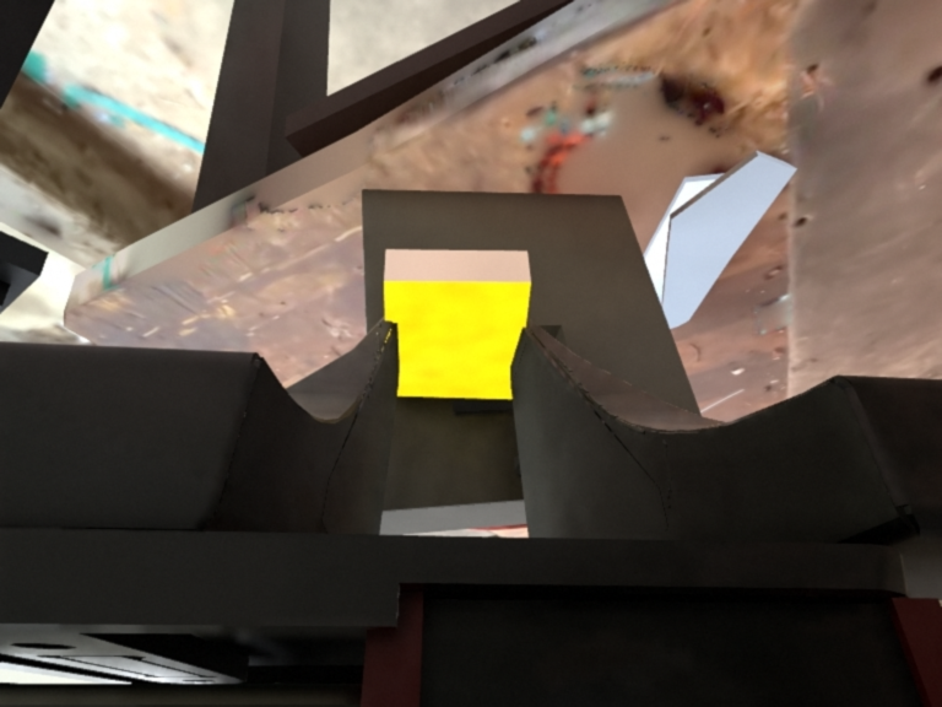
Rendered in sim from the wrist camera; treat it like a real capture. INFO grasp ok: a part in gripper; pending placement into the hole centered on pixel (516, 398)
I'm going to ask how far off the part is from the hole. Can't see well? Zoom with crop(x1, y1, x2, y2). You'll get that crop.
crop(140, 170, 600, 630)
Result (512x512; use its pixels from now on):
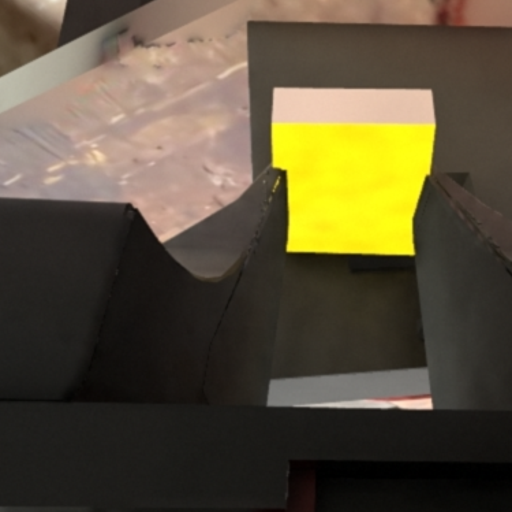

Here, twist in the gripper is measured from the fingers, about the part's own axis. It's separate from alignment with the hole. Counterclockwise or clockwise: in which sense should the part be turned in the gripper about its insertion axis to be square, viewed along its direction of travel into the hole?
Clockwise

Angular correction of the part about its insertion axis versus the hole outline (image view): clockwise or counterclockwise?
counterclockwise

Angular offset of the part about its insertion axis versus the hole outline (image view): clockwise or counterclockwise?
clockwise

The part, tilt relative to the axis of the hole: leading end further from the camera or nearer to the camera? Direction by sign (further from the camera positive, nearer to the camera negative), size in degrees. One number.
0

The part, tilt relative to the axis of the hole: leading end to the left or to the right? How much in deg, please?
1° right

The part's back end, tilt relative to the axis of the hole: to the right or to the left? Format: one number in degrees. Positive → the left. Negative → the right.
1

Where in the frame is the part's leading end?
(348, 238)

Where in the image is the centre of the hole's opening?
(419, 253)

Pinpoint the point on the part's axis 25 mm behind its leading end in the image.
(358, 184)

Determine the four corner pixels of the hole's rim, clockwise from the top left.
(345, 240), (485, 235), (493, 266), (349, 273)

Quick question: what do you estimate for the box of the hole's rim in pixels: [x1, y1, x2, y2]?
[345, 235, 493, 273]

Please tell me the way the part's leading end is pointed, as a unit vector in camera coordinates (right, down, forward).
[-0.13, 0.53, 0.84]

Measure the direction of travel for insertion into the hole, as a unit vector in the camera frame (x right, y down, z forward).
[-0.14, 0.53, 0.83]

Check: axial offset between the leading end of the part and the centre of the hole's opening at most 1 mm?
Yes

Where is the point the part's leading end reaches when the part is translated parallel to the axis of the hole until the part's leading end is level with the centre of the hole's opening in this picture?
(347, 239)

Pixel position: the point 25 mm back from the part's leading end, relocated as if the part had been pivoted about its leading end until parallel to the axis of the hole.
(360, 184)

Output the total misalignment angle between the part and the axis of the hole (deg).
1
